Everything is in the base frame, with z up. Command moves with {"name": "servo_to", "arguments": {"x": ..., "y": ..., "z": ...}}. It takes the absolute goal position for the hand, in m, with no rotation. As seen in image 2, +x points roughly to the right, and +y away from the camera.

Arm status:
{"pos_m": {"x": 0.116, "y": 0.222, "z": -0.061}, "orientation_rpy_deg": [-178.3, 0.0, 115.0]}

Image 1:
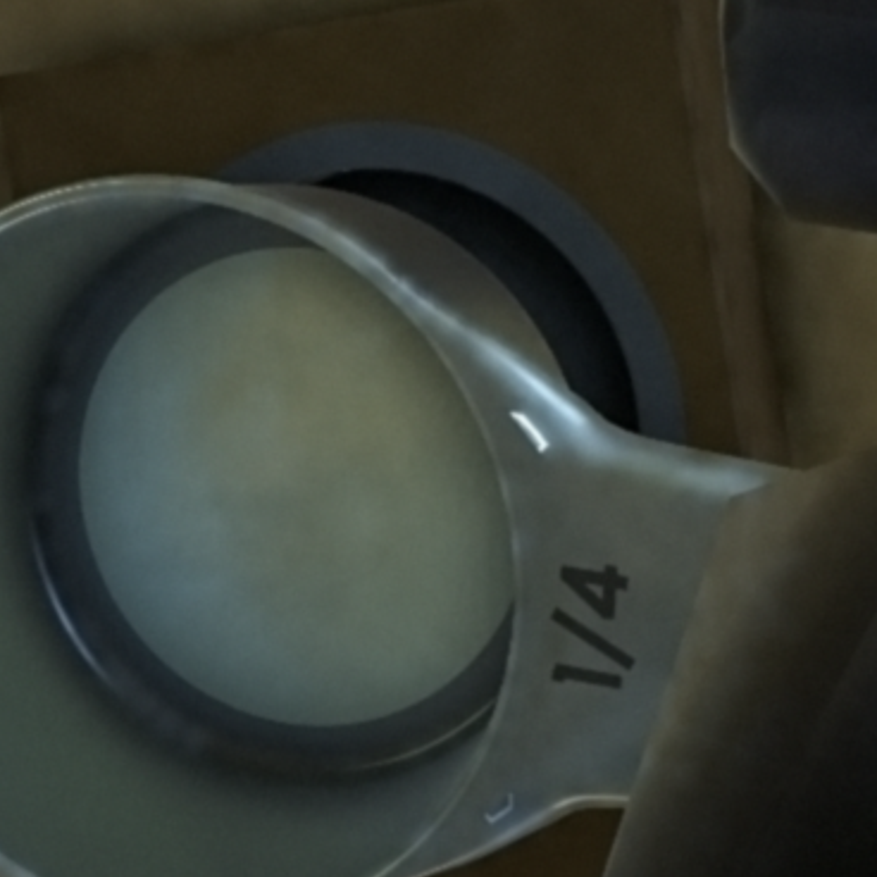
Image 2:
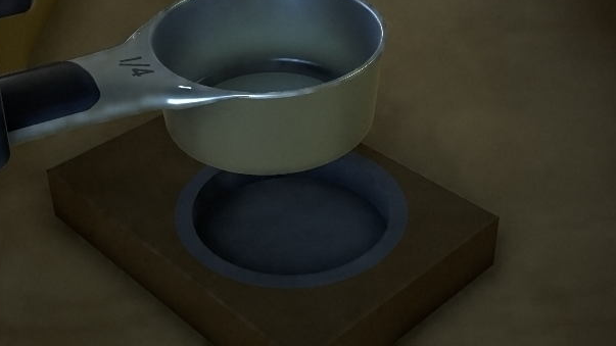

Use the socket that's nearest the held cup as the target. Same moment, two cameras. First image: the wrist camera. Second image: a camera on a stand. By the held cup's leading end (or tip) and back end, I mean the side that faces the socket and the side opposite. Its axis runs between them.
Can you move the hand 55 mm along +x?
{"name": "servo_to", "arguments": {"x": 0.171, "y": 0.222, "z": -0.061}}

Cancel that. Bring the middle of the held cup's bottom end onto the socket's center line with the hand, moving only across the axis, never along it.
{"name": "servo_to", "arguments": {"x": 0.122, "y": 0.229, "z": -0.061}}
